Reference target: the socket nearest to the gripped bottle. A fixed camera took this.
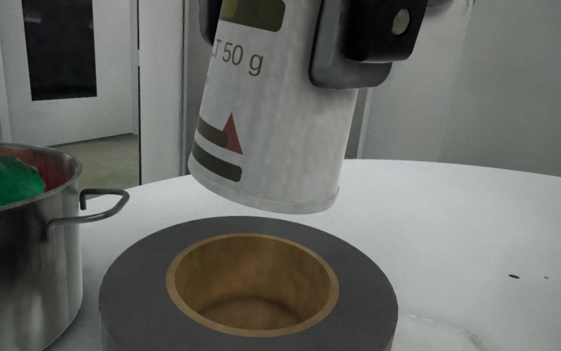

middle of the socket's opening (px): [254, 274]
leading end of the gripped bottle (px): [263, 177]
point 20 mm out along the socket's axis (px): [259, 216]
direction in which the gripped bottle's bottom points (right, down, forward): [-0.24, 0.92, 0.32]
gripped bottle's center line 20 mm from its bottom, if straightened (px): [269, 109]
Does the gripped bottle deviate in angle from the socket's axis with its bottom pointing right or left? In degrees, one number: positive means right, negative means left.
-8
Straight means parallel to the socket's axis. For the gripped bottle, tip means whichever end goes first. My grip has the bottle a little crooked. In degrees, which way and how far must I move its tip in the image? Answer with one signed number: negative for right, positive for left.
-8°
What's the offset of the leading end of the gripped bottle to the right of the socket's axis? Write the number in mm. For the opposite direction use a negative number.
0.3
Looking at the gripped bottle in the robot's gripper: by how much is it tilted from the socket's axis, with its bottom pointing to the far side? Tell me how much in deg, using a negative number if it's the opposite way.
1
